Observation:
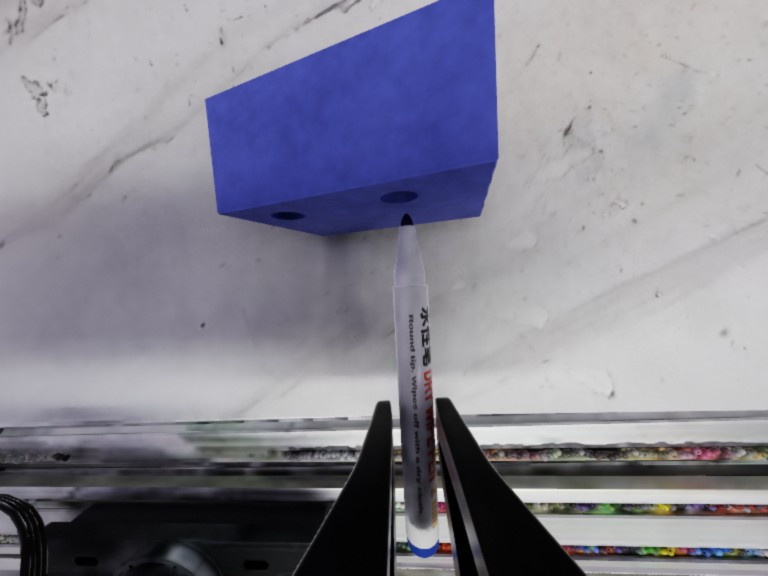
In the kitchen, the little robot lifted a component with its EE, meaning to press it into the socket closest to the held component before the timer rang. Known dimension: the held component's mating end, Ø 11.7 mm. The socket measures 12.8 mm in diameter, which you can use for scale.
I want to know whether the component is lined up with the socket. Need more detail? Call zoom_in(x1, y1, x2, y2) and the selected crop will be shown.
zoom_in(320, 160, 490, 330)
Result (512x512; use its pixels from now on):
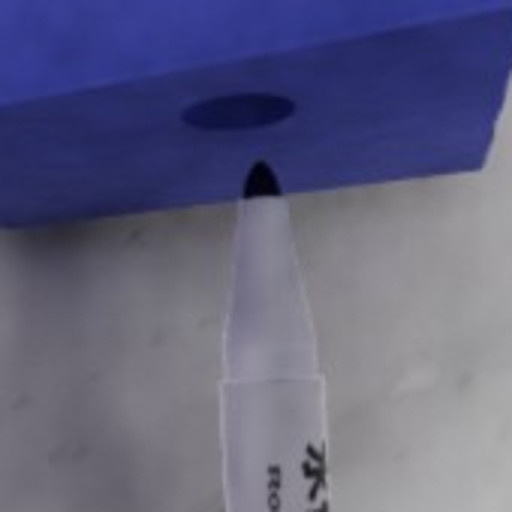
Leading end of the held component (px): (259, 160)
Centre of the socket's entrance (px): (238, 113)
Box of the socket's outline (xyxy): [180, 94, 296, 130]
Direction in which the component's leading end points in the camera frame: [-0.06, -1.00, -0.04]
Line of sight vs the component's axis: 75°
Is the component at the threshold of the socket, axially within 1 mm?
No
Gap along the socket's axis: 3.2 mm
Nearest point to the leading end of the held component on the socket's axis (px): (239, 142)
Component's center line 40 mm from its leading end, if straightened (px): (277, 480)
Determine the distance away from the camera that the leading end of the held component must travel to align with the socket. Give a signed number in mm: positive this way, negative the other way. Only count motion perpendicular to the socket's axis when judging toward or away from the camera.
-9.0
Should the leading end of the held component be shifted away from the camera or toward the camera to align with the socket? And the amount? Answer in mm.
Toward, 9.0 mm
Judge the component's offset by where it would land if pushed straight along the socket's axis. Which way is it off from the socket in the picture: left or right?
Right
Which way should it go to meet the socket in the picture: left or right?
Left
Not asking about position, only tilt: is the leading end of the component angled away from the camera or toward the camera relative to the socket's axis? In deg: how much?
Away, 2°
